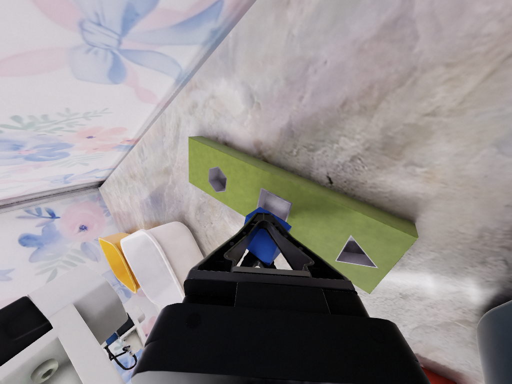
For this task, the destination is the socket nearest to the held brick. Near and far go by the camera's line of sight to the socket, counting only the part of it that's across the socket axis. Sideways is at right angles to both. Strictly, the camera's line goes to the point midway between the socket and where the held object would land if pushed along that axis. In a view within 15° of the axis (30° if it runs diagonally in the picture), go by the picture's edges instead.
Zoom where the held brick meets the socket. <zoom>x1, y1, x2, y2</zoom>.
<zoom>230, 150, 340, 260</zoom>
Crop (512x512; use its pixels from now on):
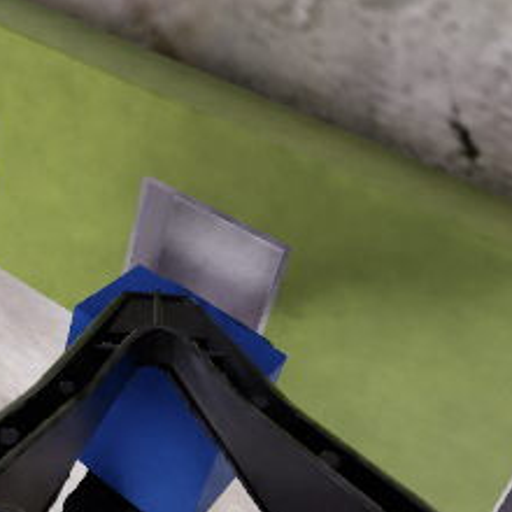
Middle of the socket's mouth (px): (195, 278)
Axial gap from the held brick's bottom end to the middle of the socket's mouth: 18 mm
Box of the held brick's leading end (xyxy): [130, 271, 282, 448]
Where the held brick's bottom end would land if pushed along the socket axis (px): (243, 321)
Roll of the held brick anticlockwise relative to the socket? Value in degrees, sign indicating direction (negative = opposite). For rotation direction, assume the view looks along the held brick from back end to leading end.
-3
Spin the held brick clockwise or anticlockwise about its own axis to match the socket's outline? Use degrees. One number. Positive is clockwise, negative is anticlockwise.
-3
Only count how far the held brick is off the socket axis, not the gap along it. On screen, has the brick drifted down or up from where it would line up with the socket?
Down
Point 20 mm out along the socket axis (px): (143, 318)
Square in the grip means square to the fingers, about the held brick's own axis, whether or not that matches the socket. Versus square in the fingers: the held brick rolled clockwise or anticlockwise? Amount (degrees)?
Clockwise, 8 degrees
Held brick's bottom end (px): (200, 360)
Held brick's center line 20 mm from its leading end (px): (141, 413)
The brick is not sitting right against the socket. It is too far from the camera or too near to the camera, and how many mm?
Too near to the camera, by 3 mm.
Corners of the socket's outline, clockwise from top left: (148, 181), (284, 249), (241, 375), (120, 303)
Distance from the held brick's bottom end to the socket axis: 13 mm
